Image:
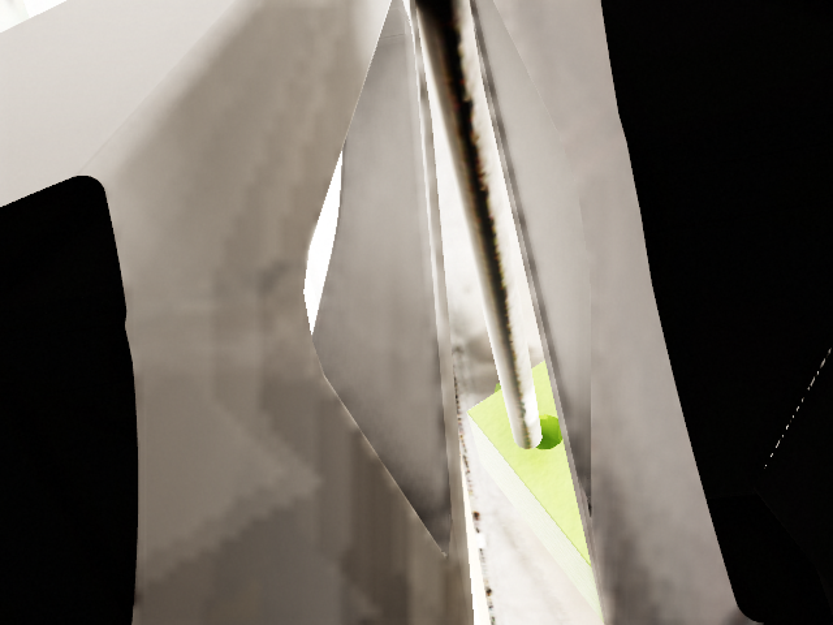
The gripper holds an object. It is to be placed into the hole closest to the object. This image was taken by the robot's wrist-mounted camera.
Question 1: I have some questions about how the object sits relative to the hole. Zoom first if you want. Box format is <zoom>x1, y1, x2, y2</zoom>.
<zoom>430, 370, 630, 570</zoom>
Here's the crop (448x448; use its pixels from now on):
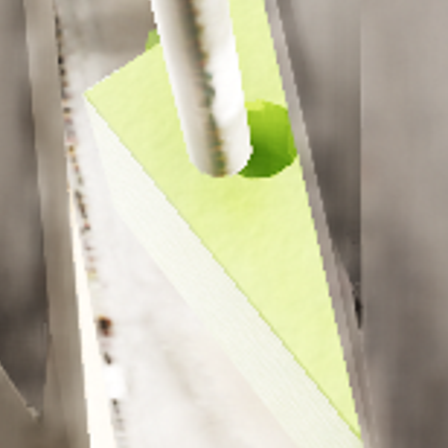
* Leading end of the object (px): (219, 148)
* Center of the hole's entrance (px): (256, 138)
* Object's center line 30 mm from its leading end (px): (196, 29)
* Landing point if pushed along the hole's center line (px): (225, 183)
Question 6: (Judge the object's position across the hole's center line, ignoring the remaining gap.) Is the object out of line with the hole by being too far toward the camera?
Yes
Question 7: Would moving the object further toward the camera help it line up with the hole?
No
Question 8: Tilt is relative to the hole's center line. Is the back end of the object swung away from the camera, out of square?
No
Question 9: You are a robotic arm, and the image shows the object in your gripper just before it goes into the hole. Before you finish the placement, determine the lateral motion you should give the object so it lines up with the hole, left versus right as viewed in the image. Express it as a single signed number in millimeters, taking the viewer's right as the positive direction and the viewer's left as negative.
+4.2 mm
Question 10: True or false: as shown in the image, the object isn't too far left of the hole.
False
